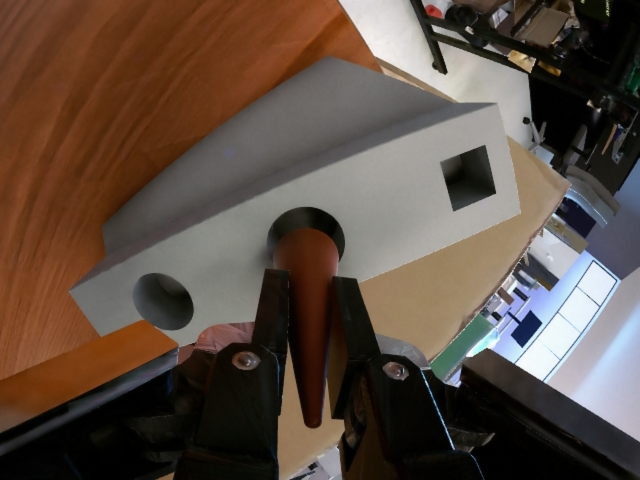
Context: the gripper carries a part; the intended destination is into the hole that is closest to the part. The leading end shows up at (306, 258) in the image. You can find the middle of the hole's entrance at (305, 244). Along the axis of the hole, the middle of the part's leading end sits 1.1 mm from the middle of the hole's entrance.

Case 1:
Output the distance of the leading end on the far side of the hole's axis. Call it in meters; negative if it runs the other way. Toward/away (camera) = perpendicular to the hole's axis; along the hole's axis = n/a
+0.0053

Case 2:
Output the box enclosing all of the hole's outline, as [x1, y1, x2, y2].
[266, 206, 344, 279]

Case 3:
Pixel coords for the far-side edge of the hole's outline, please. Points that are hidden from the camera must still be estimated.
(307, 279)

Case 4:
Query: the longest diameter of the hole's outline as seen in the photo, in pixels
78 px

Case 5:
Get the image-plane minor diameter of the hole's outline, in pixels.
72 px

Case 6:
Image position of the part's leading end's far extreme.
(307, 287)

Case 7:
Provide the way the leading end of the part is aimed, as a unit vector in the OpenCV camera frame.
[-0.05, -0.35, 0.93]

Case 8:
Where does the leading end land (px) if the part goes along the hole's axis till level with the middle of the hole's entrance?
(306, 257)
